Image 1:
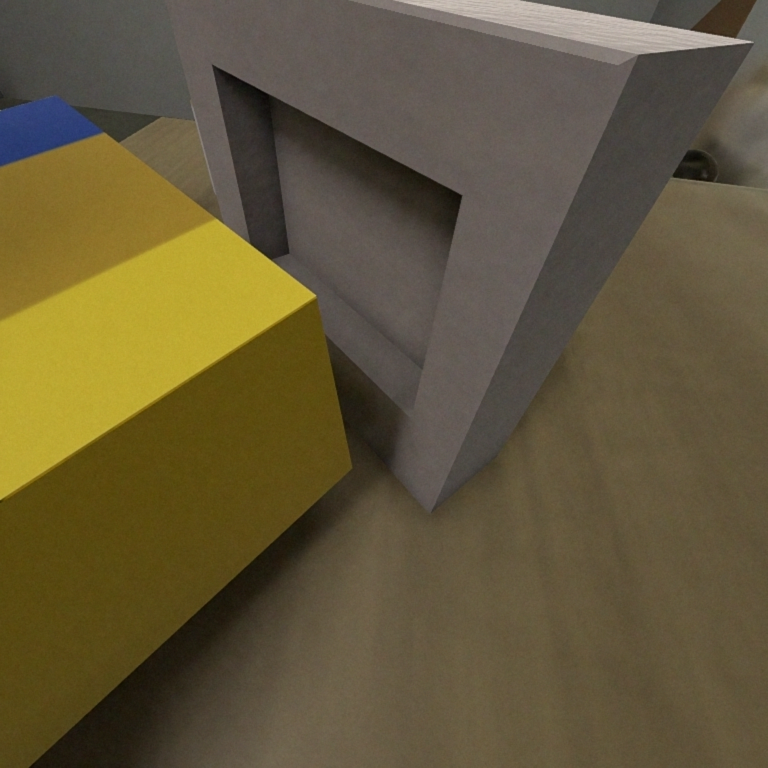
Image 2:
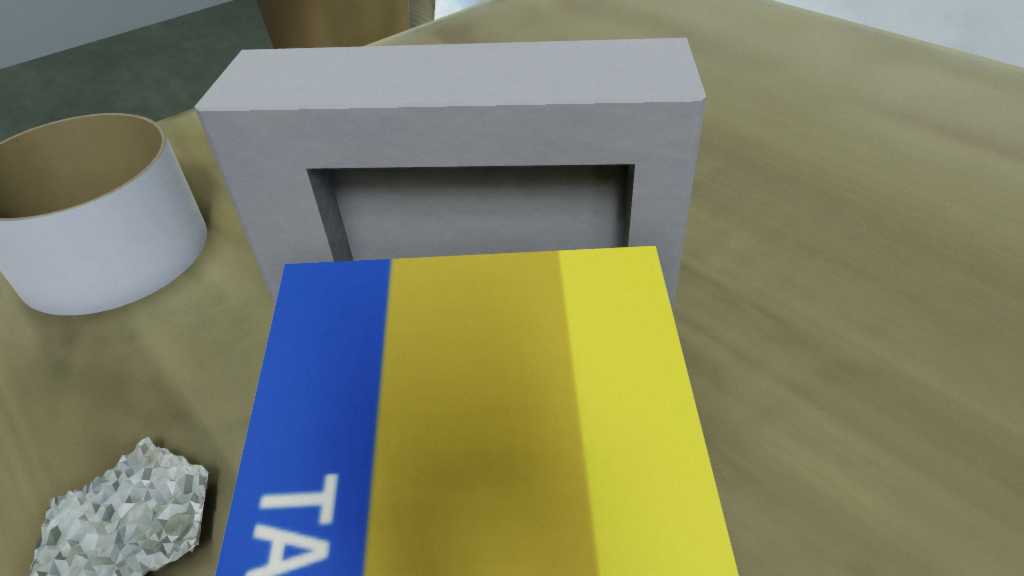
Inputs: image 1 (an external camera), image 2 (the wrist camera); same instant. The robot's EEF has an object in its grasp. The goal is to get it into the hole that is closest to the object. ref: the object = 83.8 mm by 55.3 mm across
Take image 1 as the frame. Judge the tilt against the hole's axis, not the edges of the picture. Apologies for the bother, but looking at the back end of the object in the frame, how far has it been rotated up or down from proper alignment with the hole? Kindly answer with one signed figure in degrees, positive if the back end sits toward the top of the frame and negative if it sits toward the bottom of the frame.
-10°

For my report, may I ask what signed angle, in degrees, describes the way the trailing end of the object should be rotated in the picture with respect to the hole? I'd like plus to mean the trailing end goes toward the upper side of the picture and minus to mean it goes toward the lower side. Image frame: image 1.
+10°

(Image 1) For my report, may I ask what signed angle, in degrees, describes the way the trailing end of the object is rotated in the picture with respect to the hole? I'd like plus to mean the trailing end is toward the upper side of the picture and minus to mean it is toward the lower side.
-10°

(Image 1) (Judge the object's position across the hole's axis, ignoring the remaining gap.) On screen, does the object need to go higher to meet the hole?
Yes

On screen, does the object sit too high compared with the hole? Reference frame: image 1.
No

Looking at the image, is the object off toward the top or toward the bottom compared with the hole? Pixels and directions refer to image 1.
It's off toward the bottom of the image.

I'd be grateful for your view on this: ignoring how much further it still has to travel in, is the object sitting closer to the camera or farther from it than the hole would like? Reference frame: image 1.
closer

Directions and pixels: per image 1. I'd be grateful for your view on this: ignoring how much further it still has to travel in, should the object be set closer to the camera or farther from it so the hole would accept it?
farther
